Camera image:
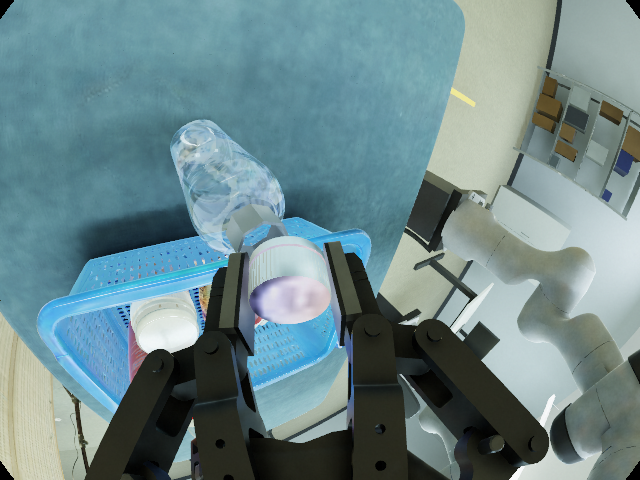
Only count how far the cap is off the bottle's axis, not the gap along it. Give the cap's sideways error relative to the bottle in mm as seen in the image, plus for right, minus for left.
+3.2 mm
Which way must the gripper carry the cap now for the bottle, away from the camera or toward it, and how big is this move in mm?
Toward the camera, 1.8 mm.
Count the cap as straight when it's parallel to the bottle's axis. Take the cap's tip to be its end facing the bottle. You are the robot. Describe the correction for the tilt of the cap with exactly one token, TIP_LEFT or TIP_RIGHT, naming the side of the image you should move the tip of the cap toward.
TIP_LEFT
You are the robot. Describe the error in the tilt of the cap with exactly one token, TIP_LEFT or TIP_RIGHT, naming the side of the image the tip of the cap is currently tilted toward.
TIP_RIGHT
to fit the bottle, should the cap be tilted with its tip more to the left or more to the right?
left
